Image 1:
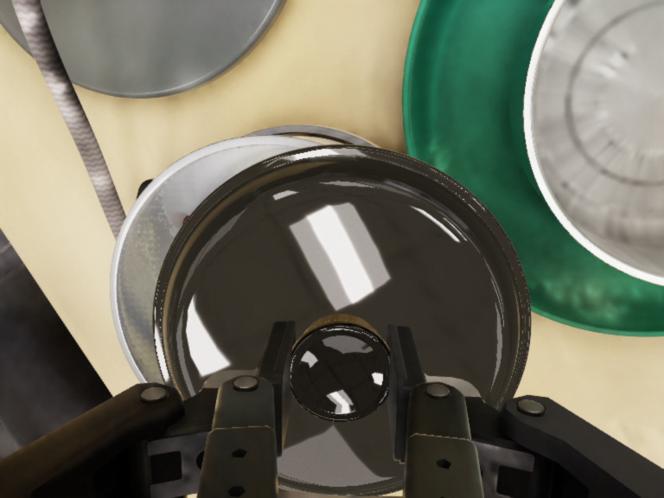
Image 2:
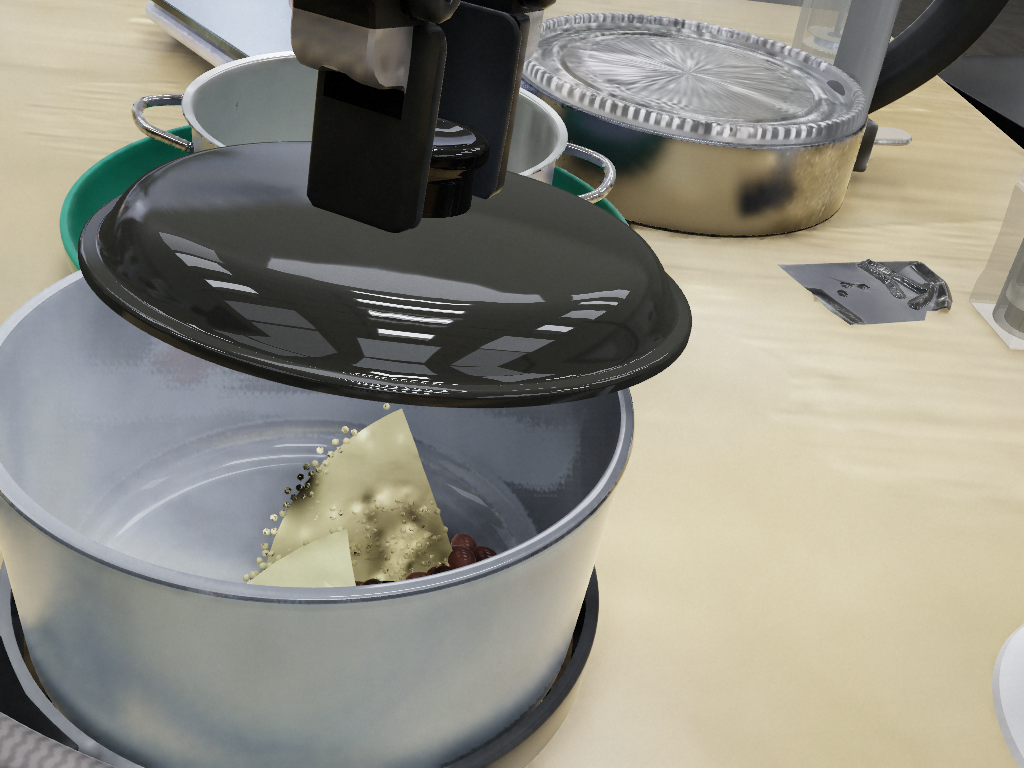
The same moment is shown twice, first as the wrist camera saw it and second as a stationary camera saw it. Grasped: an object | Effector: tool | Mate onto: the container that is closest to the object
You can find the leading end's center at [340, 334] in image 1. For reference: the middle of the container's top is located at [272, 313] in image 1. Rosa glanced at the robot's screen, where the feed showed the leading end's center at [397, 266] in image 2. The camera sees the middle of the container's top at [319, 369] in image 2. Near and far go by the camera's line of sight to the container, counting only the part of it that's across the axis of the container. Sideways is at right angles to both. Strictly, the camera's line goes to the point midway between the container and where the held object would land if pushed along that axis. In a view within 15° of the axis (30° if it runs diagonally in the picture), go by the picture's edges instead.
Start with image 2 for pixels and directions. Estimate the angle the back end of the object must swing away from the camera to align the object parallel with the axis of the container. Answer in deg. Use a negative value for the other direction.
-7.2
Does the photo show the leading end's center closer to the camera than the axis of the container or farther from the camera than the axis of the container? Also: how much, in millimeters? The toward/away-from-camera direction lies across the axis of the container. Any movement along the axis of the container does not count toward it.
Farther, 21.7 mm
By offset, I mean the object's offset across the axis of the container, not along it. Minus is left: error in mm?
14.3 mm
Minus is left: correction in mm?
-14.3 mm
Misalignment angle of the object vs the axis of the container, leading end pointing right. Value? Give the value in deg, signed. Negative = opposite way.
-3.0
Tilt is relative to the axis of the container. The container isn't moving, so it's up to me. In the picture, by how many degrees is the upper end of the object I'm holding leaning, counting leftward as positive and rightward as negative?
-3.0°
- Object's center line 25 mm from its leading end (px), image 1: [340, 369]
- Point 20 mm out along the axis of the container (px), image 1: [256, 337]
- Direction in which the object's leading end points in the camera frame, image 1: [0.02, -0.24, 0.97]
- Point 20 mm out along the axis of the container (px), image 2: [322, 278]
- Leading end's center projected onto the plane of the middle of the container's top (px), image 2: [393, 317]
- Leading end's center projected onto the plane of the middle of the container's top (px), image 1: [345, 320]
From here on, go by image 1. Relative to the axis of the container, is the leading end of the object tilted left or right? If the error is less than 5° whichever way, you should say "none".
Left
